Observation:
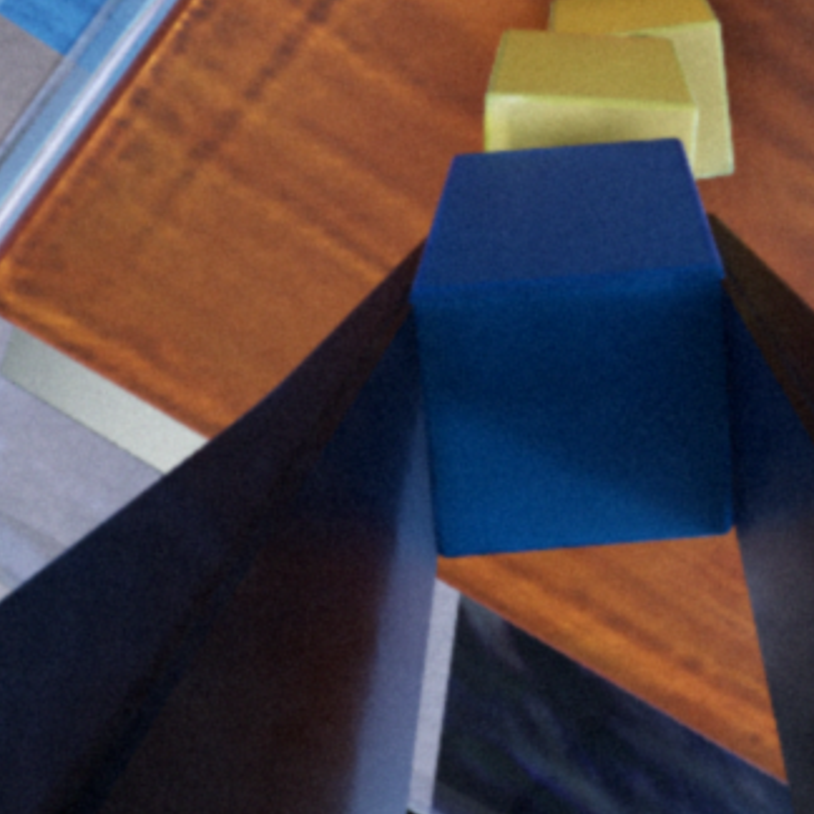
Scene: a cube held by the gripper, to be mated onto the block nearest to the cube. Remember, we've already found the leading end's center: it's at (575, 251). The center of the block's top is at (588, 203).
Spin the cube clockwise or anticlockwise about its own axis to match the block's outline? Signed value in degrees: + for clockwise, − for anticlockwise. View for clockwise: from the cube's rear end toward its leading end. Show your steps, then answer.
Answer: Across its leading end, its midline runs from (462, 260) to (687, 242)
Matched to the block, that would run from (462, 249) to (687, 253)
So it's rolled about 6° anticlockwise
=> 6
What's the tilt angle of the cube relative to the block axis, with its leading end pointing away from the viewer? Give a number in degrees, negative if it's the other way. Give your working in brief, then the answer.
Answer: Leading end at (575, 251)
20 mm back along its center line: (576, 356)
If it were straight, that would be at (576, 359)
The difference has a component of 3.1 px toward the viewer
At about 8.38 px/mm, that's 3.1 / 8.38 = 0.4 mm
Its rear end leans asin(0.4 / 20) = 1° that way, so its leading end points away from the viewer
=> 1
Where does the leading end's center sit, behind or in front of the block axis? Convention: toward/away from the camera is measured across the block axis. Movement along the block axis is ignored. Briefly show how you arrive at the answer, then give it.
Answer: Leading end at (575, 251), block at (588, 203)
Gap along the axis ≈ 8.7 mm
Pushed straight on, it lands at (575, 215)
Its miss has a component of 11.8 px away from the viewer
Scale that way ≈ 6.63 px/mm
Offset = 11.8 / 6.63 = 1.8 mm
=> behind
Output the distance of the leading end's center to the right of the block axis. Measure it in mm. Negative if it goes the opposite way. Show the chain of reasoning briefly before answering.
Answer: Leading end at (575, 251), block at (588, 203)
Gap along the axis ≈ 8.7 mm
Pushed straight on, it lands at (575, 215)
Its miss has a component of 13.4 px to the left
Scale that way ≈ 7.28 px/mm
Offset = 13.4 / 7.28 = 1.8 mm
=> -1.8
